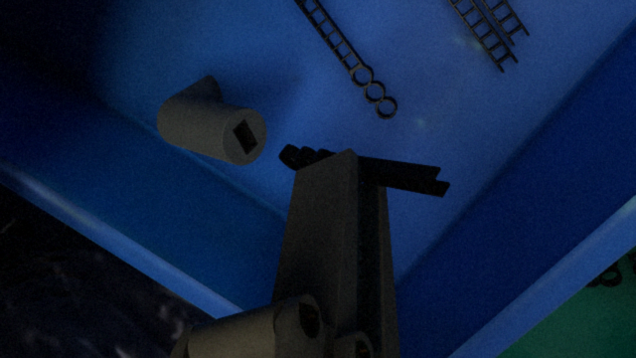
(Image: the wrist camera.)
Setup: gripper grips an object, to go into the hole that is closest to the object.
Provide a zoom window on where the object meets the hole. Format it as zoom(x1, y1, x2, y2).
zoom(170, 60, 330, 220)
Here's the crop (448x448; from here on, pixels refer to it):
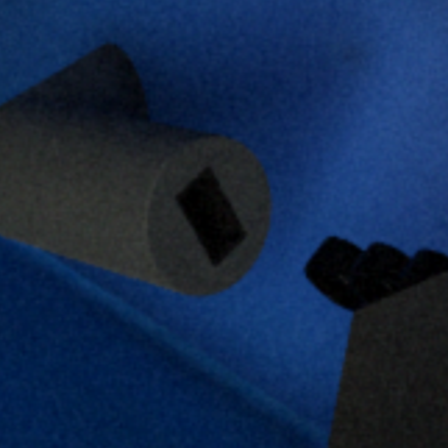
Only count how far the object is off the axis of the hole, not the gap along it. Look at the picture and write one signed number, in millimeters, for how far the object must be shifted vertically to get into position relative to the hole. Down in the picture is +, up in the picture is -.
-3 mm
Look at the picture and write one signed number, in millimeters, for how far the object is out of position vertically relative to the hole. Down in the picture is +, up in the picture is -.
+3 mm
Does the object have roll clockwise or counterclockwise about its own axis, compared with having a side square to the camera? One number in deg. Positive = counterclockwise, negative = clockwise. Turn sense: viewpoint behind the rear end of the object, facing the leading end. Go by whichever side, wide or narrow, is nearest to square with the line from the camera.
-33
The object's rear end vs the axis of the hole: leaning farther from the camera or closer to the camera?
closer
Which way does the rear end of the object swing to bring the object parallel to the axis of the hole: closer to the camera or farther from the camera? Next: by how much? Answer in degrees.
9 degrees farther
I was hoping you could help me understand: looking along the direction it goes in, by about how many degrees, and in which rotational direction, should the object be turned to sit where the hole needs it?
9° clockwise
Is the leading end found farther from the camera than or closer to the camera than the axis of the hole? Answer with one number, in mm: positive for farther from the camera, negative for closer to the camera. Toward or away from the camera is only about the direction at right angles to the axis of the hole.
3
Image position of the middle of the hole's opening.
[211, 217]
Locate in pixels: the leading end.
[322, 271]
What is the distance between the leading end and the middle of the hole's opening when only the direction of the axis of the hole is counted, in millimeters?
20
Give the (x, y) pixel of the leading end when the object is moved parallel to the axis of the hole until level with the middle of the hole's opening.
[221, 243]
